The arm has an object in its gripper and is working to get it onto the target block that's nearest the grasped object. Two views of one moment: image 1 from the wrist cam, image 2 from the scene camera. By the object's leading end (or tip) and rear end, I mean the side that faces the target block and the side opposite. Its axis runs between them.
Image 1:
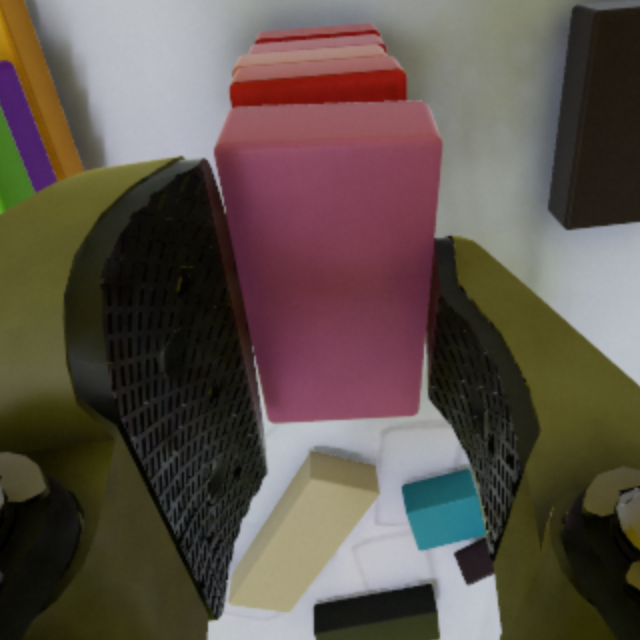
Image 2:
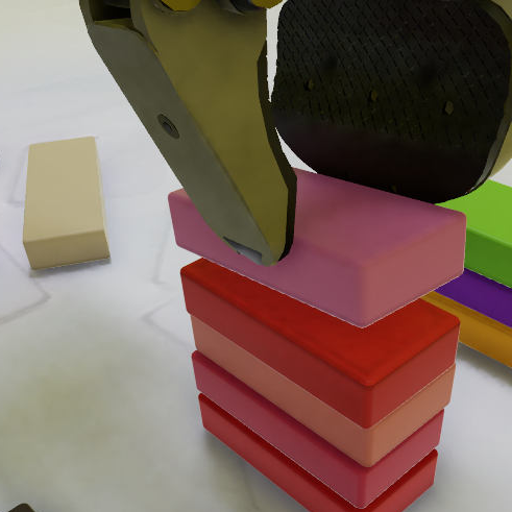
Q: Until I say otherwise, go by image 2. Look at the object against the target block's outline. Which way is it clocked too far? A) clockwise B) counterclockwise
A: A
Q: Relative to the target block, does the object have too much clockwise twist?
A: Yes.
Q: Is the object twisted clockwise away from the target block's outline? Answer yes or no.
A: Yes
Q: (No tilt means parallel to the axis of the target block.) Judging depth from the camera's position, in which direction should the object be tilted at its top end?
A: Toward the camera's position
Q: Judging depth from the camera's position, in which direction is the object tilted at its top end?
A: Away from the camera's position
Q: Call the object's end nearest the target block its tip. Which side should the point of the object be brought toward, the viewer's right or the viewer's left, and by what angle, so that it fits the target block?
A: The viewer's left, 3°
